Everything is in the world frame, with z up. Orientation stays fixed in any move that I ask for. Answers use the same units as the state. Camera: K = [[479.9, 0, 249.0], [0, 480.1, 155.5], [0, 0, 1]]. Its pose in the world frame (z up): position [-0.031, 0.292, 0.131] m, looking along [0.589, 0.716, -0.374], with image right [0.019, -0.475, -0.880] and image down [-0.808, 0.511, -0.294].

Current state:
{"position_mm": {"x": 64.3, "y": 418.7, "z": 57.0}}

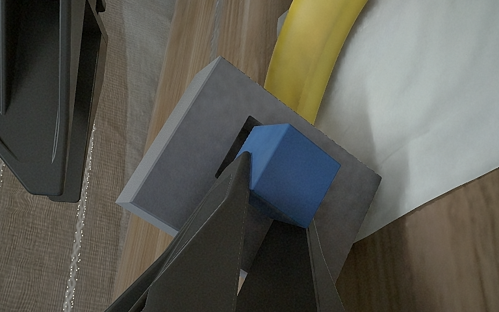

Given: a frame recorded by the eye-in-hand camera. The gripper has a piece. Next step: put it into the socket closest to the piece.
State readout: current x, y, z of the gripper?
{"x": 64.3, "y": 418.7, "z": 57.0}
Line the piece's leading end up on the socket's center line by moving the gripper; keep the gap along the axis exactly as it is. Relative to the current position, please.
{"x": 2.8, "y": -1.4, "z": 0.4}
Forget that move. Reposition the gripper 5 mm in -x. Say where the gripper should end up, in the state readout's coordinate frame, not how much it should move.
{"x": 59.3, "y": 418.7, "z": 57.0}
